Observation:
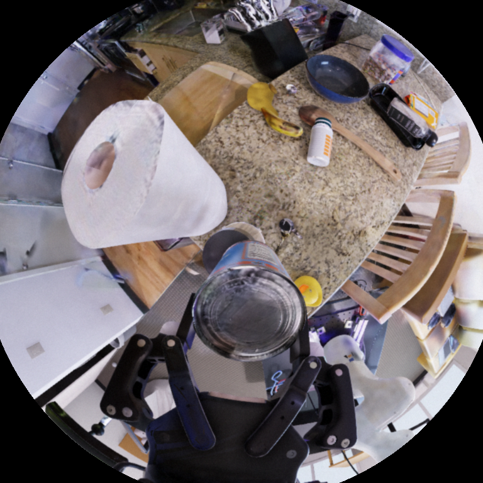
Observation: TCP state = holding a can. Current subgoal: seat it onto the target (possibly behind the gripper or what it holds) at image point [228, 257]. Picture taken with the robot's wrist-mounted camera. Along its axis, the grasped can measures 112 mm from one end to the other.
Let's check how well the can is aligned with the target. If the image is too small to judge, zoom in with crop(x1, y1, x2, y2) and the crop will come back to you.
crop(150, 170, 340, 360)
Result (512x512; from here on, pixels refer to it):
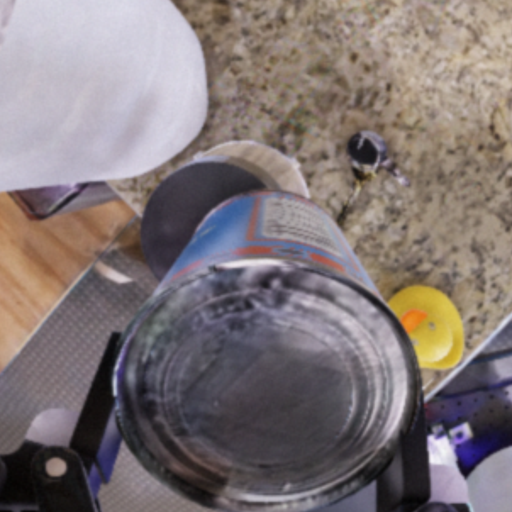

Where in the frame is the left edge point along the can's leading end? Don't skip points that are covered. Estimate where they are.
[186, 270]

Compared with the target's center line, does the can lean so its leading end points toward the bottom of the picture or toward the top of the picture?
up

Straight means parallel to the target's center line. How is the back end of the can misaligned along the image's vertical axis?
Tilted down

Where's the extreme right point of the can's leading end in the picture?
[351, 271]

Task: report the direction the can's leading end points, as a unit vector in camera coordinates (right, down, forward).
[0.05, -0.14, 0.99]

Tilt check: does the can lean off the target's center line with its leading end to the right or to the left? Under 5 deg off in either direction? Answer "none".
none

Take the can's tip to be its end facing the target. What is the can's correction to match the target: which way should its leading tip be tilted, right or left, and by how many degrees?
Right, 3 degrees

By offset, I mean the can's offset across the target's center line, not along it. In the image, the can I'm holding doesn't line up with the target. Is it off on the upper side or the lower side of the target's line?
lower

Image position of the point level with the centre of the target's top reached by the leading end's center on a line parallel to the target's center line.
[270, 264]

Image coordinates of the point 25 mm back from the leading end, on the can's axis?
[268, 289]

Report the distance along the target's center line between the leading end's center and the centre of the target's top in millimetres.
Unclear from nearly end-on: about 2 to 27 mm. A look from the side would help.

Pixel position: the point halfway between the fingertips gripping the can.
[267, 355]

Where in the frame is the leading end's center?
[269, 271]

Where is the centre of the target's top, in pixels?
[210, 236]

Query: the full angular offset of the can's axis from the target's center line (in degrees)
5
